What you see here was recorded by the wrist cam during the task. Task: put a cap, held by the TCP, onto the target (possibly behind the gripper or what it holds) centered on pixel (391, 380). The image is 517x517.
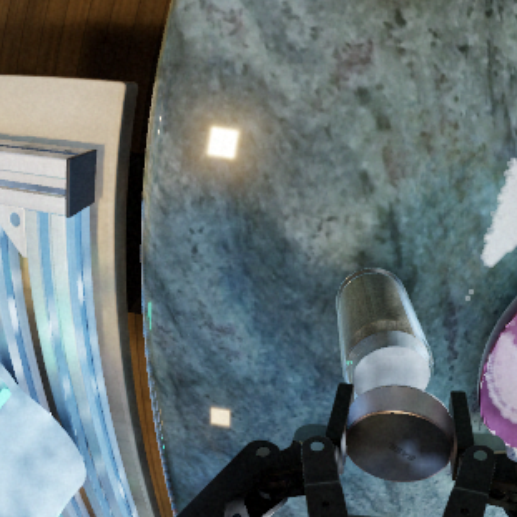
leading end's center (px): (399, 424)
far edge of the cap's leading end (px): (408, 458)
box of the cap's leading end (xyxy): [347, 384, 452, 458]
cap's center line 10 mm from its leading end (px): (397, 441)
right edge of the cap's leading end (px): (452, 419)
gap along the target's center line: 23.5 mm
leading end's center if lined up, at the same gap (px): (401, 414)
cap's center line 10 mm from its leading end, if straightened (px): (404, 440)
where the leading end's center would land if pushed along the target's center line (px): (390, 390)

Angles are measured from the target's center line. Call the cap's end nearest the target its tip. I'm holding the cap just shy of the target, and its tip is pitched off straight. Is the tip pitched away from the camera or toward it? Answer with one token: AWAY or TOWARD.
AWAY

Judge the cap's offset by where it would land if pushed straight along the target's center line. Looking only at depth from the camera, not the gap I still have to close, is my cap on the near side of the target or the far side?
It's on the far side.

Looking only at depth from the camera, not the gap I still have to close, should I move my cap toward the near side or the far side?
Toward the near side.

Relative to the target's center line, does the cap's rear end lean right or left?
left

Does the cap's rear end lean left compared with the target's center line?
yes

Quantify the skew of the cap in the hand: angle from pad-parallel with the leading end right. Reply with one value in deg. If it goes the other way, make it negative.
3
